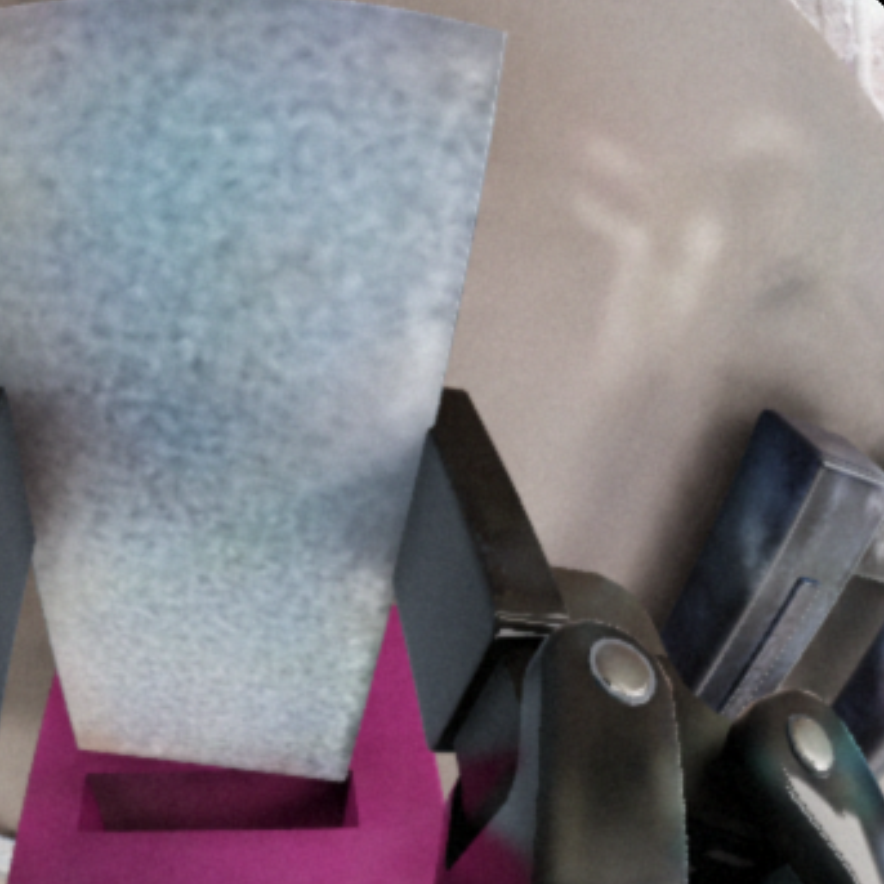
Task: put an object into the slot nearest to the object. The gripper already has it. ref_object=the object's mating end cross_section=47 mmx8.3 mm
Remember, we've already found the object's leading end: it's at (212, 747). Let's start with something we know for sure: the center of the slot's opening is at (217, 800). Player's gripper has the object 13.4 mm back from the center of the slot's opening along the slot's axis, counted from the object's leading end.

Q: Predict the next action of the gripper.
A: Swing the object's tail end 3.3° to the left and 3.6° away from the viewer, pivoting on its leading end. Roll it 6.7° anticlockwise, as seen from its tail end. Then push it straight in.

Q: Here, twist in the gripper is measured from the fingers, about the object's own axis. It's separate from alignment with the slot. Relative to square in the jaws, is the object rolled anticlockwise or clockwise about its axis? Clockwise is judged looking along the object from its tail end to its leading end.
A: Clockwise

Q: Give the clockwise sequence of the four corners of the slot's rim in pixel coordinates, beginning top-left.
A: (86, 773), (352, 768), (359, 828), (76, 831)

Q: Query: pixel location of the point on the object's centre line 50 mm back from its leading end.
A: (215, 501)

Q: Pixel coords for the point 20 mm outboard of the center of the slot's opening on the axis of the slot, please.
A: (210, 729)

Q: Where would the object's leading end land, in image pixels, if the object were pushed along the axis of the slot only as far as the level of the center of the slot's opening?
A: (216, 793)
